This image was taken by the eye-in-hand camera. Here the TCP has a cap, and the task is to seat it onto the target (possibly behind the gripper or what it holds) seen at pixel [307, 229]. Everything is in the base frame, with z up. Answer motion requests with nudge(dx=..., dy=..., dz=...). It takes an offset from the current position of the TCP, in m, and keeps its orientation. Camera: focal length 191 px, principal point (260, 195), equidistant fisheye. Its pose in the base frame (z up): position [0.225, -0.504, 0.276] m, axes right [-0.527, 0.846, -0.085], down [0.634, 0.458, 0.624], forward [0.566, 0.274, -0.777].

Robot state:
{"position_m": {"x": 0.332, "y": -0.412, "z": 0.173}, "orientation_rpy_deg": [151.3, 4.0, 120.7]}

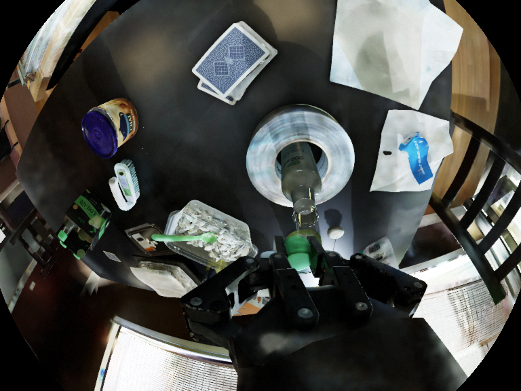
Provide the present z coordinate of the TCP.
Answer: 0.173 m
